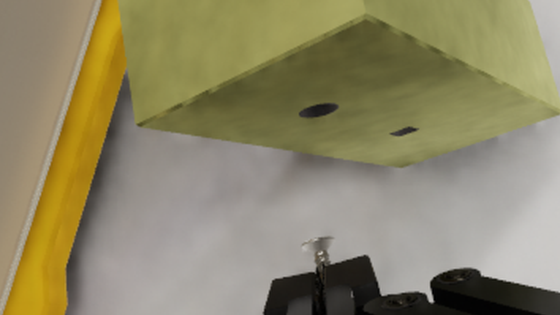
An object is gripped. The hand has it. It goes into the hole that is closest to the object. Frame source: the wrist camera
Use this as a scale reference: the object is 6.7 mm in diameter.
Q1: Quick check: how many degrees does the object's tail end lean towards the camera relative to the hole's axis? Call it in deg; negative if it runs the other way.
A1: 6
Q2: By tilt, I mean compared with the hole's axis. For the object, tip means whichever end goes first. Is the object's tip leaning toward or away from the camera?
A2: It's leaning away from the camera.
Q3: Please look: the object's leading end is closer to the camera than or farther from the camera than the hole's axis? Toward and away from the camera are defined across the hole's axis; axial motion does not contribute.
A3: Closer
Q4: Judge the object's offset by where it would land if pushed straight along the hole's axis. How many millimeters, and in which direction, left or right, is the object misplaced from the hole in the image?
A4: 6 mm, left
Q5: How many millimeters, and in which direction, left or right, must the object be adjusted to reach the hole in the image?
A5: 6 mm, right
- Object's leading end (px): [318, 241]
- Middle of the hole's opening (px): [318, 110]
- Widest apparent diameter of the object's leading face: 34 px
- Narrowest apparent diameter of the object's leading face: 7 px
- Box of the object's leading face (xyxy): [301, 236, 334, 246]
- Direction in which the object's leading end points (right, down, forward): [-0.21, -0.91, 0.35]
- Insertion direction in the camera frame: [-0.20, -0.95, 0.25]
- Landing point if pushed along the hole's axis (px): [291, 112]
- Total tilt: 6°
